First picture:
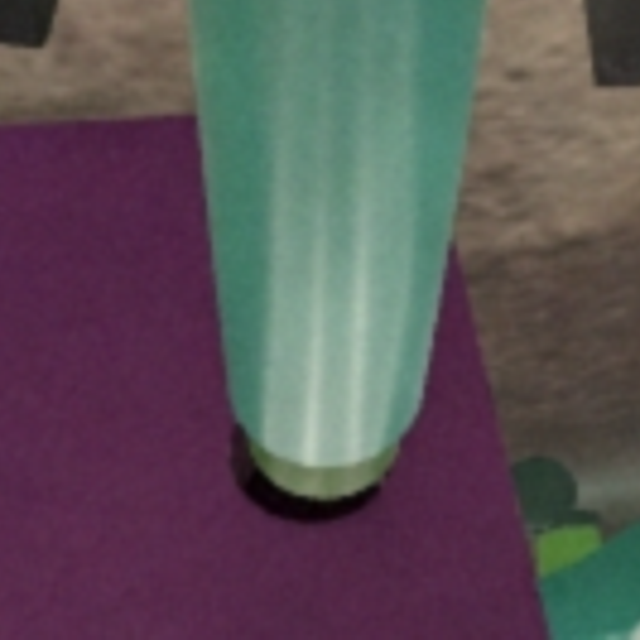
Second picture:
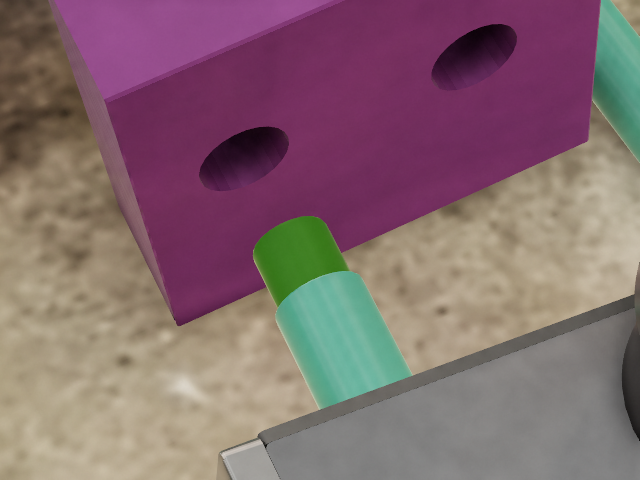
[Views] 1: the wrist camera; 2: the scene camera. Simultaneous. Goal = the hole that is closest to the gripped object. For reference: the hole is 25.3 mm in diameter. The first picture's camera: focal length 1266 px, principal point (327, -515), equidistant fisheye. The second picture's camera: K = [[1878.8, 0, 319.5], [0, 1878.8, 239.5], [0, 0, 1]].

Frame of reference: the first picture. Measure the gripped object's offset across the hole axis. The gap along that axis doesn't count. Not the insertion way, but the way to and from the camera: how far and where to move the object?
8.1 mm farther from the camera

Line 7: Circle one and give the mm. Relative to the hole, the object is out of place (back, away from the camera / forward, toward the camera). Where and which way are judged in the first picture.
Forward, toward the camera, 8.1 mm

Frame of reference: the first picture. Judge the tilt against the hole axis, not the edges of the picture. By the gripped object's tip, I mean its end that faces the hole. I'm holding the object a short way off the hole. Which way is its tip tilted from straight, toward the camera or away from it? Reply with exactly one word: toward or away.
toward

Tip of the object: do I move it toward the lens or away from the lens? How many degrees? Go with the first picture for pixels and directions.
Away from the lens, 2.2°

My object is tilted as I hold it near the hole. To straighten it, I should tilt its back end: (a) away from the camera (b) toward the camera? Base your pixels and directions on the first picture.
b

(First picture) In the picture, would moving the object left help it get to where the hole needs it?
Yes

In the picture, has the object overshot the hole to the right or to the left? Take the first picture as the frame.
It has overshot to the right.
